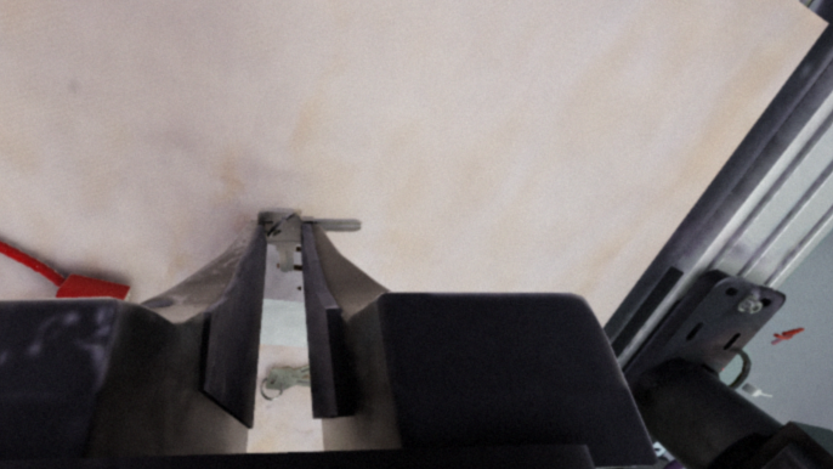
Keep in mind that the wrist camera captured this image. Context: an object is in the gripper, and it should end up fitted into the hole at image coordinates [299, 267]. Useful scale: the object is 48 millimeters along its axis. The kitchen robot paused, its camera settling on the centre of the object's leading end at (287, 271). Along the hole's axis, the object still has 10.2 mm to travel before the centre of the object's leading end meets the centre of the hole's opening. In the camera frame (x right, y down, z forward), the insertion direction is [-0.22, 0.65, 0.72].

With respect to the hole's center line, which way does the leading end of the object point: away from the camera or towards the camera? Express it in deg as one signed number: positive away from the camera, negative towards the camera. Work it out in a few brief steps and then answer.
Leading end at (287, 271)
30 mm back along its center line: (285, 232)
If it were straight, that would be at (301, 225)
The difference has a component of 10.1 px towards the camera
At about 1.91 px/mm, that's 10.1 / 1.91 = 5.3 mm
Its rear end leans asin(5.3 / 30) = 10° that way, so its leading end points away from the camera
Answer: +10
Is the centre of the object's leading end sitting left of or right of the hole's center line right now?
left
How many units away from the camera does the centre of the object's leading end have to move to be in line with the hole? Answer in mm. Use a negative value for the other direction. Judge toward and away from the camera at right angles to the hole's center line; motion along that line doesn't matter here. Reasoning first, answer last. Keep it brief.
Leading end at (287, 271), hole at (299, 267)
Gap along the axis ≈ 10.2 mm
Pushed straight in, it lands at (283, 284)
Its miss has a component of 20.5 px towards the camera
Scale that way ≈ 1.72 px/mm
Offset = 20.5 / 1.72 = 11.9 mm
Answer: +11.9
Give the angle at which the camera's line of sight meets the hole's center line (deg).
39
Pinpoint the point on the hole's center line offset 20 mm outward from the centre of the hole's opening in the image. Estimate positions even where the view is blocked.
(308, 241)
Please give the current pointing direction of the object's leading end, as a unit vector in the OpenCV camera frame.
[-0.03, 0.56, 0.83]
